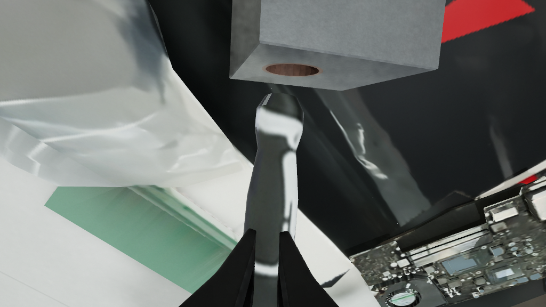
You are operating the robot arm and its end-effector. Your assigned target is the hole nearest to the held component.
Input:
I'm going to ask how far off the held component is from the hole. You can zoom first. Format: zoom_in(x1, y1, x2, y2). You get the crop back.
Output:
zoom_in(190, 50, 440, 300)
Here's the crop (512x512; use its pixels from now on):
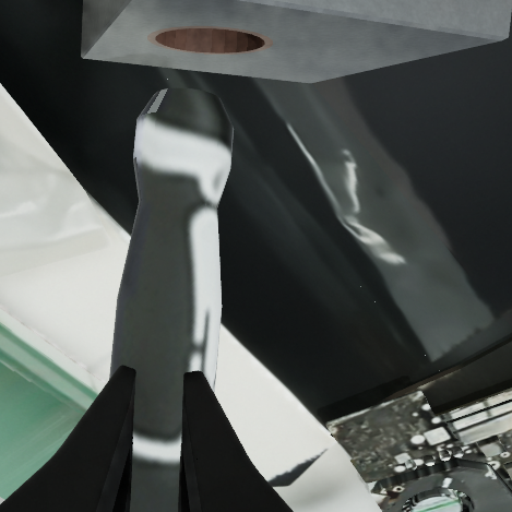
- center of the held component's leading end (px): (187, 98)
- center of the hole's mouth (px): (209, 41)
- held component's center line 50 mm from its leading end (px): (165, 343)
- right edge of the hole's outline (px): (264, 44)
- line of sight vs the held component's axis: 73°
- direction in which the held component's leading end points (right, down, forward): [0.09, -0.99, 0.09]
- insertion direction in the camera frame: [0.06, -0.99, -0.09]
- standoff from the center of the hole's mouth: 12 mm
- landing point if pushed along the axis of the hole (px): (190, 41)
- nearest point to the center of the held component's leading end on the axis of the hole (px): (206, 99)
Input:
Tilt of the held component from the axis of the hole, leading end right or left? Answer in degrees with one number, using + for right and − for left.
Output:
1
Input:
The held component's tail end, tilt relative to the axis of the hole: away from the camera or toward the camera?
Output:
toward
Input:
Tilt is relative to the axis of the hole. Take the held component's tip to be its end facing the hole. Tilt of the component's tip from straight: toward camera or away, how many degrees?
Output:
Away, 10°
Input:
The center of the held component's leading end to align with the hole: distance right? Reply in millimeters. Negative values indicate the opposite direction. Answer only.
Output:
4
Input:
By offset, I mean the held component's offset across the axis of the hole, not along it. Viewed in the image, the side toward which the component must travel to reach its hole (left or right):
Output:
Right
